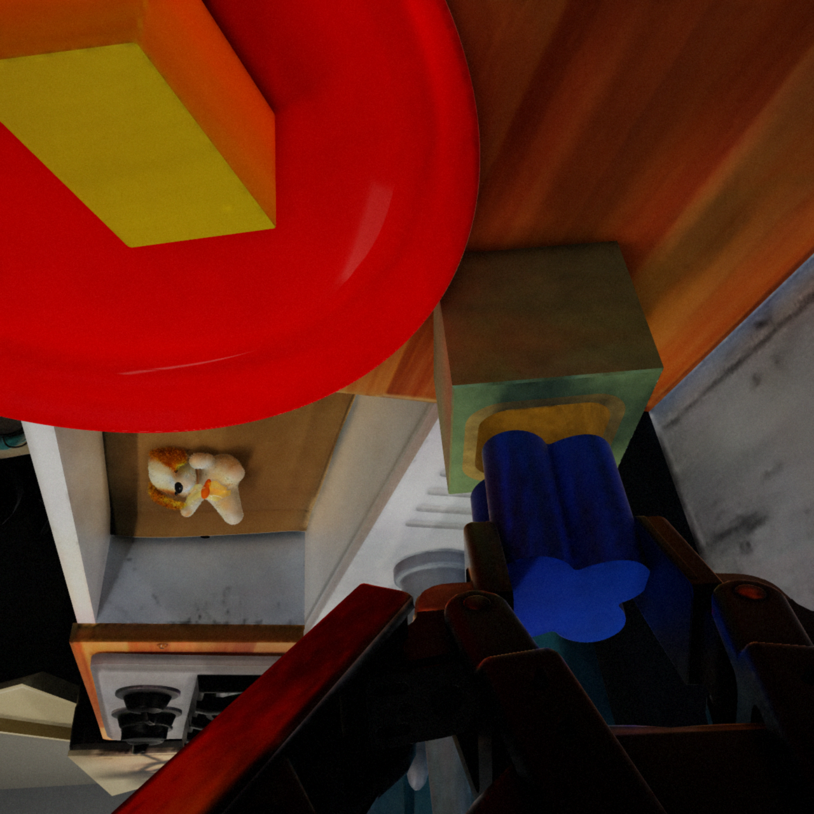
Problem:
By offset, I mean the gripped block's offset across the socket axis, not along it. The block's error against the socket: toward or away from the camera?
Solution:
Toward
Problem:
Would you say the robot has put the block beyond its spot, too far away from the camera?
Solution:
No
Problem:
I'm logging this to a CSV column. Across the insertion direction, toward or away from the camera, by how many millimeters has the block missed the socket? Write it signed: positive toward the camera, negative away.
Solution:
2.4
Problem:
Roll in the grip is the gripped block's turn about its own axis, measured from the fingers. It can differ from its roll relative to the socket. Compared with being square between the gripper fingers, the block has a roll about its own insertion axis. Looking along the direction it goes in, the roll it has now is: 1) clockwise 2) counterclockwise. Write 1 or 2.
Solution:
1
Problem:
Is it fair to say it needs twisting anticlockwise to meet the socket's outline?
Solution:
Yes
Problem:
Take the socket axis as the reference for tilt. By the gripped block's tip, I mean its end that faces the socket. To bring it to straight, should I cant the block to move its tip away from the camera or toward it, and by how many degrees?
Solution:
Tip toward the camera, 14.3°
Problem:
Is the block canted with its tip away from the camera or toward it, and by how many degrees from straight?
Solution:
Tip away from the camera, 14.3°
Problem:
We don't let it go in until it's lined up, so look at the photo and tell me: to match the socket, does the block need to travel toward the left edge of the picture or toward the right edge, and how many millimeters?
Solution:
Toward the right edge, 2.4 mm
